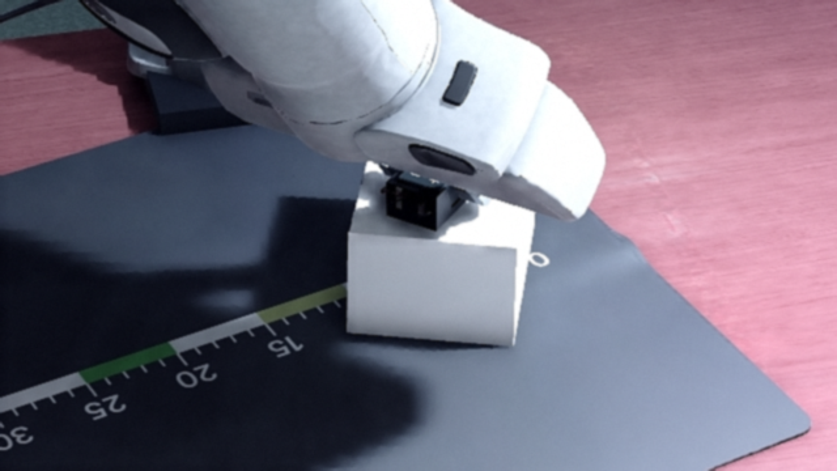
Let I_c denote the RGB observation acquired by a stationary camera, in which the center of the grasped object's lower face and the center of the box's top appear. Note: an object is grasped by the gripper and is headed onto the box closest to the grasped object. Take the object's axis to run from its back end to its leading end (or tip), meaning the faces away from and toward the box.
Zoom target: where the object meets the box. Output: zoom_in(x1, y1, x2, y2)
zoom_in(210, 30, 630, 450)
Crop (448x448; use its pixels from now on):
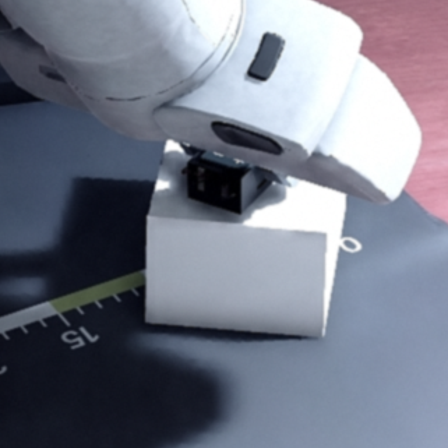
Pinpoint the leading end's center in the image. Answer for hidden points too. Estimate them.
(243, 177)
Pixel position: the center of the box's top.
(250, 159)
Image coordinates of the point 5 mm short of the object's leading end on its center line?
(243, 169)
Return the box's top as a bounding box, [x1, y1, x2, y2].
[145, 90, 350, 231]
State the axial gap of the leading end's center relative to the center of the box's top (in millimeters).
2 mm
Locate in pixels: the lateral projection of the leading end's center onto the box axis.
(250, 155)
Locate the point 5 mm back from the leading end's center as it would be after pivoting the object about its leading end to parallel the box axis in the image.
(243, 169)
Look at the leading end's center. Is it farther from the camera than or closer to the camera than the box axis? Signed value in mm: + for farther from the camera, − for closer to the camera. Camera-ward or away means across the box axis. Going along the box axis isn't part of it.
-18
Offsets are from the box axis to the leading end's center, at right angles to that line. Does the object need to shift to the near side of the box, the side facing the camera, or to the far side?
far
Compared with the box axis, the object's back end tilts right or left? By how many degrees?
0°
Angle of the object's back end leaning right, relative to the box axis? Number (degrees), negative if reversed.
0
